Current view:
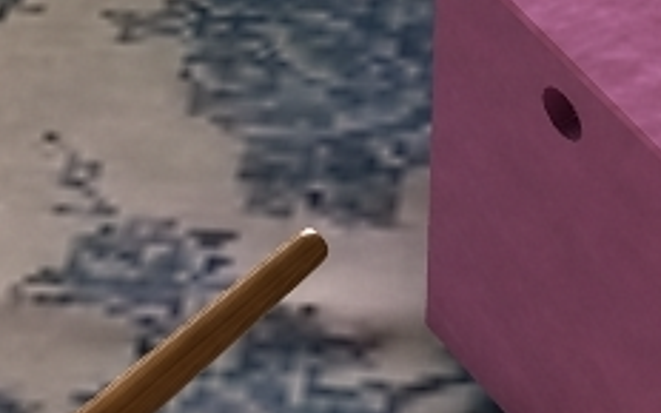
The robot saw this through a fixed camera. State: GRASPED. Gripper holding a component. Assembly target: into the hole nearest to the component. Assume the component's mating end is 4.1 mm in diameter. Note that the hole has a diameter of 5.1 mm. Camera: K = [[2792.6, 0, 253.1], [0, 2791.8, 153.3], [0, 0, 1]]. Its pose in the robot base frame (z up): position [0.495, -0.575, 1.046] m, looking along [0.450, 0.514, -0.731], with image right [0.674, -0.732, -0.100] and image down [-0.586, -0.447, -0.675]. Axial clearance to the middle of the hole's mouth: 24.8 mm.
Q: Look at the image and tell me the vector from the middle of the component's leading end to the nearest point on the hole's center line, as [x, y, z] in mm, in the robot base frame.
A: [0.1, 0.6, -2.9]
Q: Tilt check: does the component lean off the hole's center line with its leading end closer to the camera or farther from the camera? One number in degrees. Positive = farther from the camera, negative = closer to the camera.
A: -3
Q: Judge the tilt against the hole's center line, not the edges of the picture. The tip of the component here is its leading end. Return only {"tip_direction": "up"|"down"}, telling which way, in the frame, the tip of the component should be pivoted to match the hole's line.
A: {"tip_direction": "down"}
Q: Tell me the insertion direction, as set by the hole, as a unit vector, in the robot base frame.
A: [0.98, -0.22, 0.00]
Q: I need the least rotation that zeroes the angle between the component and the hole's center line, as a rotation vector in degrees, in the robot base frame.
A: [2, 8, -6]
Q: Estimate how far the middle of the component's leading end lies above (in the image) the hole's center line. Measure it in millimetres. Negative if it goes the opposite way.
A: 1
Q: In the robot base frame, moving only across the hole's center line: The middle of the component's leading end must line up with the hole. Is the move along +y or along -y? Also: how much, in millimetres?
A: 1 mm +y
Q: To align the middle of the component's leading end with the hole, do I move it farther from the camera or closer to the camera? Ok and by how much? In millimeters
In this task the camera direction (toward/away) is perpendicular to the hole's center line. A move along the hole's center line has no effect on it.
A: 3 mm farther
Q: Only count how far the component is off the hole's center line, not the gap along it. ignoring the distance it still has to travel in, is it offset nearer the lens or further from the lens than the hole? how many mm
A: nearer the lens, 3 mm
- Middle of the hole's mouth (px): (562, 114)
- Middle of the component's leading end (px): (319, 240)
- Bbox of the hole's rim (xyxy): [542, 86, 581, 141]
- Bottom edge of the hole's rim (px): (578, 141)
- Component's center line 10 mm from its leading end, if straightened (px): (214, 302)
